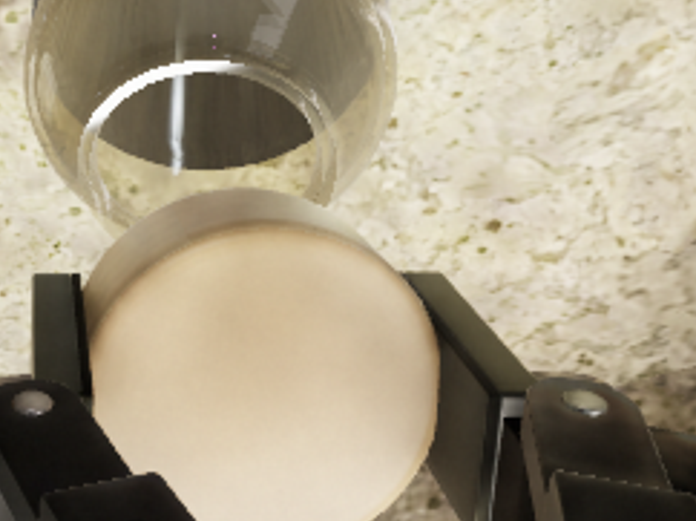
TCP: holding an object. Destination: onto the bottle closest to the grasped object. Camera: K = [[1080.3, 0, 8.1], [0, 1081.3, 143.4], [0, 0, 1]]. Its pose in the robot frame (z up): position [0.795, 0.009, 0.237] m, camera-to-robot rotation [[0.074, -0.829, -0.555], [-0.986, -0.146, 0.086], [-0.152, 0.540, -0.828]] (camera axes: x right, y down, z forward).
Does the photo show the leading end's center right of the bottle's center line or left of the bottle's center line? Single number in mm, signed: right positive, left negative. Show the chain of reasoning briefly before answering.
Leading end at [233, 340], bottle at [204, 172]
Gap along the axis ≈ 19.1 mm
Pushed straight on, it lands at [230, 261]
Its miss has a component of 25.6 px right
Scale that way ≈ 6.18 px/mm
Offset = 25.6 / 6.18 = 4.1 mm
So: +4.1
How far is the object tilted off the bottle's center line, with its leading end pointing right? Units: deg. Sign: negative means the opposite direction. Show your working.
Leading end at [233, 340]
20 mm back along its center line: [260, 398]
If it were straight, that would be at [235, 439]
The difference has a component of 24.5 px right
At about 7.45 px/mm, that's 24.5 / 7.45 = 3.3 mm
Its back end leans asin(3.3 / 20) = 9° that way, so its leading end points left
So: -9
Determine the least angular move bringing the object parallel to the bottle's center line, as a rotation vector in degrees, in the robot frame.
[-6, -21, 0]
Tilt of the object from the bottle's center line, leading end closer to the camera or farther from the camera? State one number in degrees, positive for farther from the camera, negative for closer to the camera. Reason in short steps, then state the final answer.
Leading end at [233, 340]
20 mm back along its center line: [260, 398]
If it were straight, that would be at [235, 439]
The difference has a component of 34.0 px closer to the camera
At about 5.14 px/mm, that's 34.0 / 5.14 = 6.6 mm
Its back end leans asin(6.6 / 20) = 19° that way, so its leading end points farther from the camera
So: +19
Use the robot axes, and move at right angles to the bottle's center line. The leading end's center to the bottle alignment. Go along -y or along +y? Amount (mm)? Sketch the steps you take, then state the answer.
Move right ≈ -4.1 mm, along [0.19, -0.98, 0.00]
Move farther from the camera ≈ -18.3 mm, along [-0.98, -0.19, 0.00]
y: -4.1 × -0.98 + -18.3 × -0.19 = 7.5 mm
So: +y, 7.5 mm
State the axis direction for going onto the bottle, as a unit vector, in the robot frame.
[0.00, 0.00, -1.00]
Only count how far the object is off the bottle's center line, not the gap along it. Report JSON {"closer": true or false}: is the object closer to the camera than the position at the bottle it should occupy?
{"closer": false}
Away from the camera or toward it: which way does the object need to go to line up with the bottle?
toward
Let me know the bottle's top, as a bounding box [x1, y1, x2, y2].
[77, 60, 338, 271]
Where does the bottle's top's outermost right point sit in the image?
[338, 171]
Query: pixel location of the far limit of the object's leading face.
[243, 486]
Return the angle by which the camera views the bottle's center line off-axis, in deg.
34 degrees
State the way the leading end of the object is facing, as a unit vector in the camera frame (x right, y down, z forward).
[0.02, -0.22, 0.97]
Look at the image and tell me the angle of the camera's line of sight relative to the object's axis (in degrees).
25 degrees
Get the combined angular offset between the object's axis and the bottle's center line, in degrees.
22 degrees
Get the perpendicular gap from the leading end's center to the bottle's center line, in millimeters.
18.7 mm
